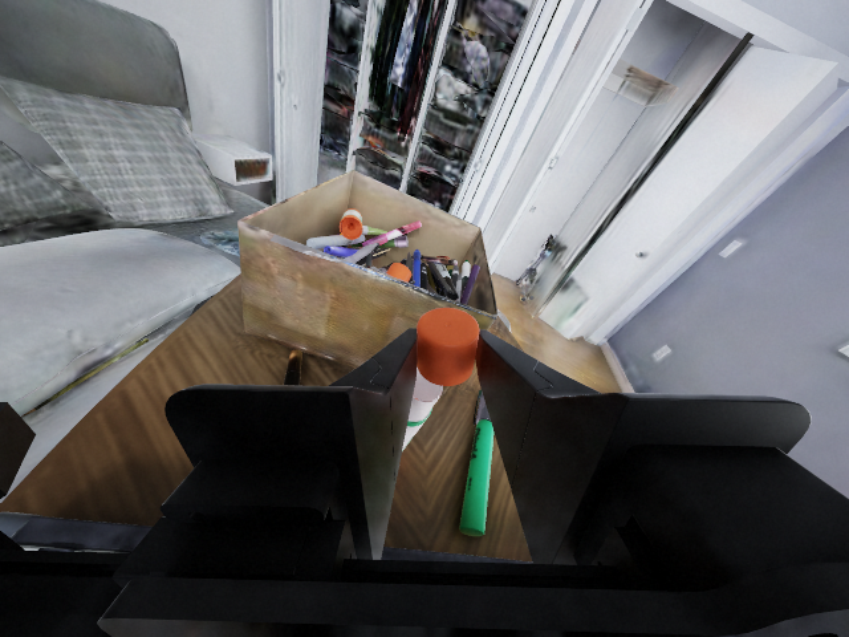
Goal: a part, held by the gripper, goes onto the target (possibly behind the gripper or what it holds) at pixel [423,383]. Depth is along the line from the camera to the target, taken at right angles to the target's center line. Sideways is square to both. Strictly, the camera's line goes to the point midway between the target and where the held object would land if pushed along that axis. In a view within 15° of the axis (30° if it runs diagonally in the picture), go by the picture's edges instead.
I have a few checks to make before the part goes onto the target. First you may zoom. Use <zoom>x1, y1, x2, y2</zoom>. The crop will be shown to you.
<zoom>330, 270, 510, 450</zoom>
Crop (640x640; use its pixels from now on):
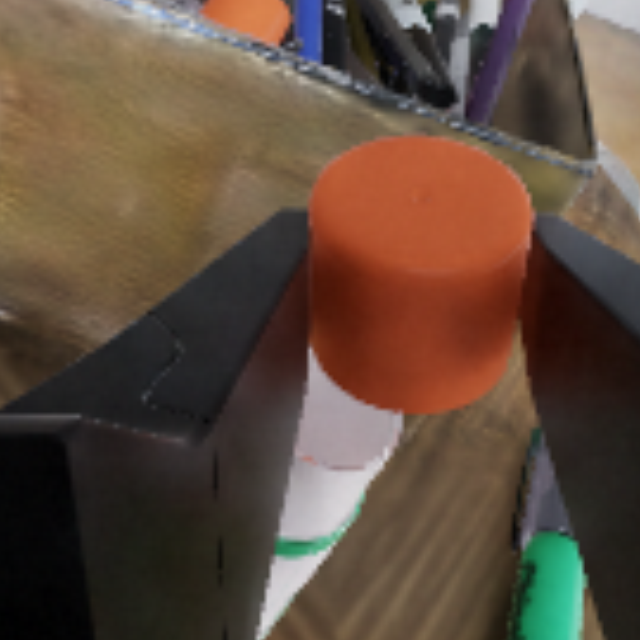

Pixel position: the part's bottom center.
[409, 333]

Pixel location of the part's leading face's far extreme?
[444, 270]

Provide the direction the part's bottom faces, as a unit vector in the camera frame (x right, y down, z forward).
[0.00, 0.79, 0.62]

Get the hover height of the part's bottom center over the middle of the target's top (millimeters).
26.7

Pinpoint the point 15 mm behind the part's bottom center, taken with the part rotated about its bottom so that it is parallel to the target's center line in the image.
[460, 257]

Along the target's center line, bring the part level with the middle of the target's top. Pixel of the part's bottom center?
[337, 443]

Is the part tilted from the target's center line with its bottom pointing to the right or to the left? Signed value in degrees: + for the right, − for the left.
19

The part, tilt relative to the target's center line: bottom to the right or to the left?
Right

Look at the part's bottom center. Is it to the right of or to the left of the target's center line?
Right

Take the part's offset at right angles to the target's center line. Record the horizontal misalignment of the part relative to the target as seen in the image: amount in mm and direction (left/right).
3.9 mm right

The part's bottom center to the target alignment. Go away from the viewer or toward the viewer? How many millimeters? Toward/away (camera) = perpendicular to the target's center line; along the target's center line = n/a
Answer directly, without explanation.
5.7 mm away

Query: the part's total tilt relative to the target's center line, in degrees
20
